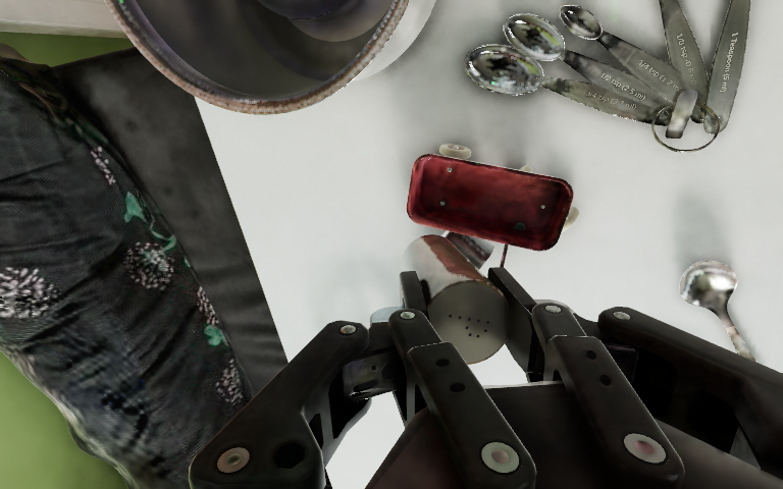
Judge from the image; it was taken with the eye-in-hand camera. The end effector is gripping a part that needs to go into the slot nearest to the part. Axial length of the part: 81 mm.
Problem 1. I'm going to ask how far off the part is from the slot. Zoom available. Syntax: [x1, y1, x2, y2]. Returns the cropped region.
[270, 60, 610, 400]
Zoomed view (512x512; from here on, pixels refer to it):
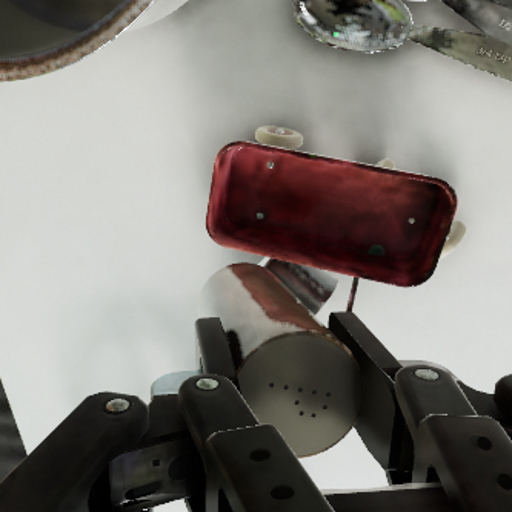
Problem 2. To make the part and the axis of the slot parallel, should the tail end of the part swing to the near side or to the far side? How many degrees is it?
far side, 16°
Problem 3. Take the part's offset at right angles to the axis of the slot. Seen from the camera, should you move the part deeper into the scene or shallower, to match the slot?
Shallower
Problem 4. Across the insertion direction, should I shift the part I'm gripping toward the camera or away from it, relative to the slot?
I should shift it toward the camera.
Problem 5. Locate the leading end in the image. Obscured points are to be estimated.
[241, 305]
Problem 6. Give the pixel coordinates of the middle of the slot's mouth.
[323, 216]
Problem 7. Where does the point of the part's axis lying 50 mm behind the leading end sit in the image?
[270, 352]
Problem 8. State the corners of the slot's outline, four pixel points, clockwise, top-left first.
[221, 142], [459, 188], [423, 288], [206, 240]
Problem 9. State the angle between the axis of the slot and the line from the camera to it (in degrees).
19°
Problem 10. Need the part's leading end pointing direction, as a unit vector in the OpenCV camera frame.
[-0.07, -0.22, 0.97]
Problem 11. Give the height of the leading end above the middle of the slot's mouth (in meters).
0.0495 m
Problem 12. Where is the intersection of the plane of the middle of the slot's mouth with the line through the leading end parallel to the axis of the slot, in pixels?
[262, 255]
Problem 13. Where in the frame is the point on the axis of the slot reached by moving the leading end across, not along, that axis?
[314, 261]
